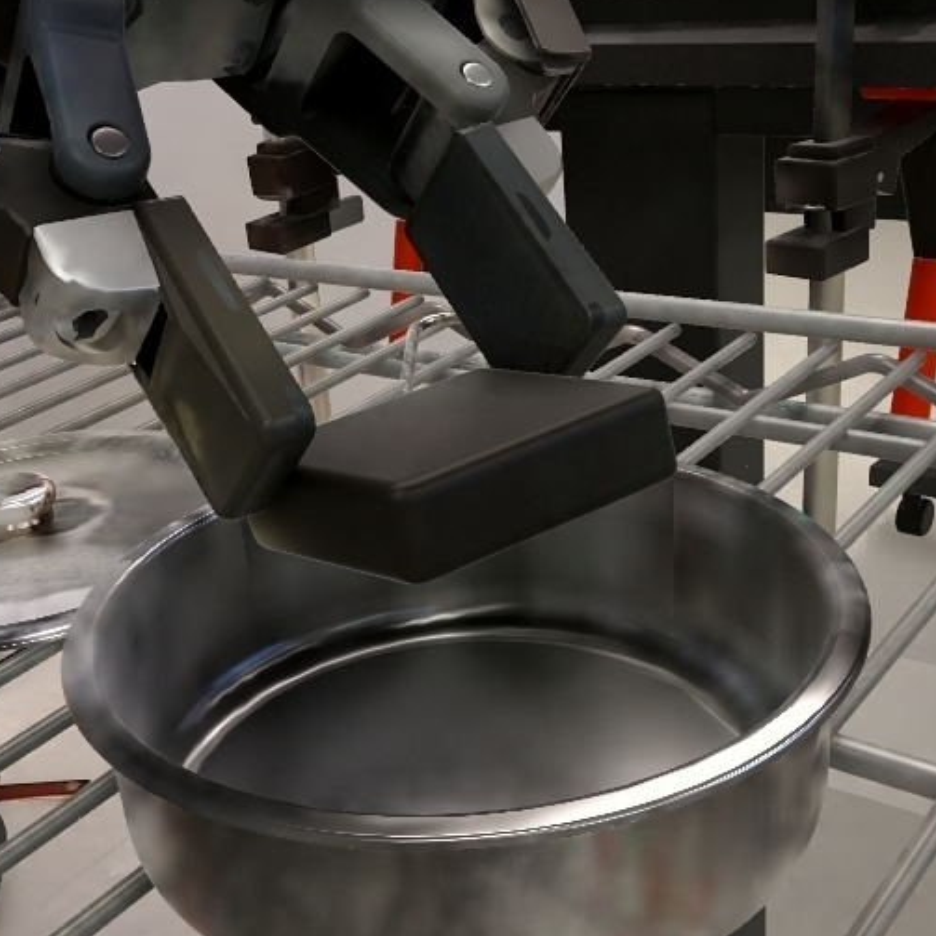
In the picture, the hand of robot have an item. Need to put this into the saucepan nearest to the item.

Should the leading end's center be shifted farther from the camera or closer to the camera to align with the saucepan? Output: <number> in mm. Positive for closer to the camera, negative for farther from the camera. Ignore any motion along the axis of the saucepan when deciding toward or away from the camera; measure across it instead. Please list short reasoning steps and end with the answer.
Leading end at (467, 517), saucepan at (450, 591)
Gap along the axis ≈ 4.1 mm
Pushed straight in, it lands at (470, 544)
Its miss has a component of 44.8 px farther from the camera
Scale that way ≈ 3.54 px/mm
Offset = 44.8 / 3.54 = 12.7 mm
=> 12.7
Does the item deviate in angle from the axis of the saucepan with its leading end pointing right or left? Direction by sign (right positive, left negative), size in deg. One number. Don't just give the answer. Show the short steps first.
Leading end at (467, 517)
10 mm back along its center line: (459, 445)
If it were straight, that would be at (461, 448)
The difference has a component of 2.6 px left
At about 7.69 px/mm, that's 2.6 / 7.69 = 0.3 mm
Its rear end leans asin(0.3 / 10) = 2° that way, so its leading end points right
=> 2
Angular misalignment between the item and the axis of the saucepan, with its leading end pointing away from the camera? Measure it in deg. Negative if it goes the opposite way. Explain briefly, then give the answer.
If it were straight, the item would be seen about 65° from end-on
It's seen about 71° from end-on
Its rear end leans 71 - 65 = 6° farther from the camera, so its leading end points closer to the camera
=> -6
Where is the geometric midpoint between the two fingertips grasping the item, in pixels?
(439, 439)
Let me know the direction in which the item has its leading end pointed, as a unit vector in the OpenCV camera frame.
[0.15, 0.94, 0.30]
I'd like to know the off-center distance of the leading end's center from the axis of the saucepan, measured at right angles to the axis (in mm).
13.0
